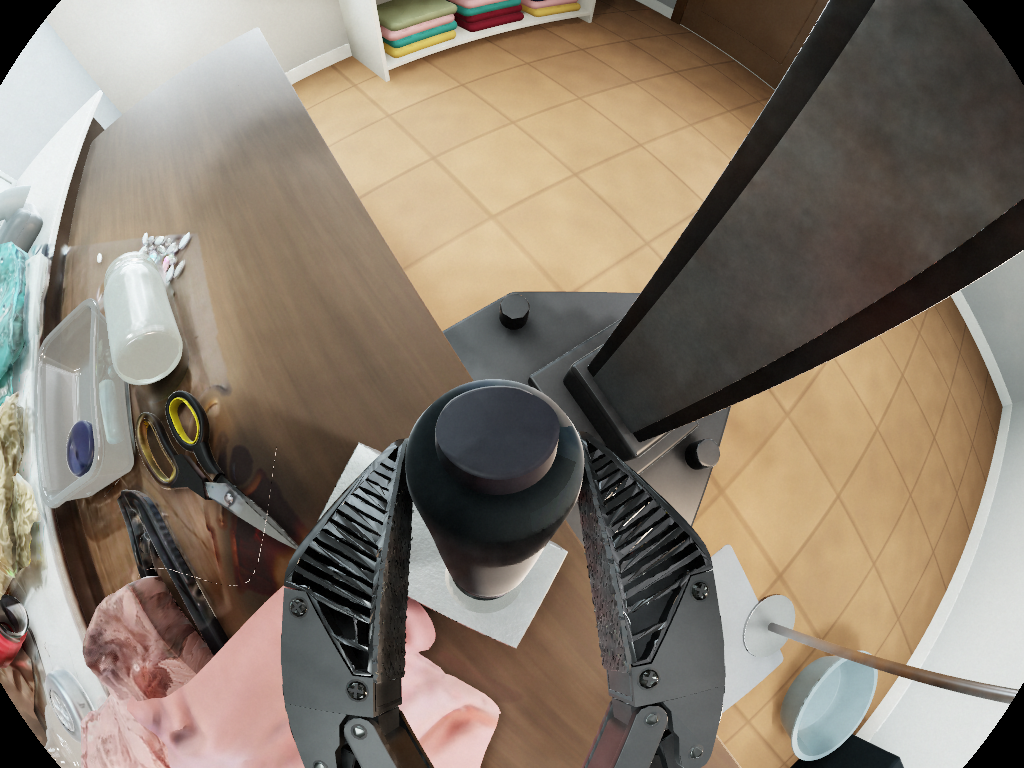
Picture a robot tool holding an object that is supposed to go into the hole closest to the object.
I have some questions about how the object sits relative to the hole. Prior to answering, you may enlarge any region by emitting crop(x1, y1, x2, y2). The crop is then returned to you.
crop(230, 208, 790, 768)
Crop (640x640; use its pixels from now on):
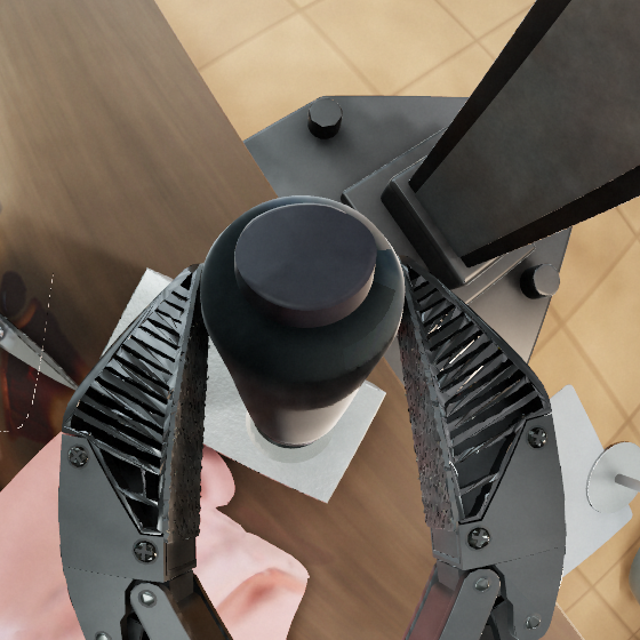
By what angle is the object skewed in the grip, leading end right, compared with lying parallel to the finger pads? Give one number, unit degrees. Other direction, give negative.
-4
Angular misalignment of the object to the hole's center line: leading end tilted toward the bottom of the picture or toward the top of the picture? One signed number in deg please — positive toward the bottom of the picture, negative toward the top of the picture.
24
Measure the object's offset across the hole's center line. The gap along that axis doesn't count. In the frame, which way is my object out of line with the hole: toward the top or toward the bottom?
top
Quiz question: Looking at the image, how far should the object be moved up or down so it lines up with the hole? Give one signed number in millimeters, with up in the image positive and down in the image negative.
-8.9 mm
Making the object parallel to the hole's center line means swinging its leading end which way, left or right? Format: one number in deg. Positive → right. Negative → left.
1
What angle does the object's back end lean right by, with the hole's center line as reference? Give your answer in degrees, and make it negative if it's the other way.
1
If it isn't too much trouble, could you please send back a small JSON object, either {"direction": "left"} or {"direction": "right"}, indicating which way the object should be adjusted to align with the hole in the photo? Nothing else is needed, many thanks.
{"direction": "left"}
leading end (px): (294, 407)
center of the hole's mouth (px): (290, 421)
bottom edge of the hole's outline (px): (290, 463)
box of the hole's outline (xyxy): [245, 378, 335, 463]
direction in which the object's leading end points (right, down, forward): [-0.07, 0.64, 0.77]
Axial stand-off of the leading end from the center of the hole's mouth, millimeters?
Can't tell exactly when looking along the axis: roughly 0 to 14 mm. A side view would help.
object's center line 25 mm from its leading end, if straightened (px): (293, 417)
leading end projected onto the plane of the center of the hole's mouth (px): (294, 404)
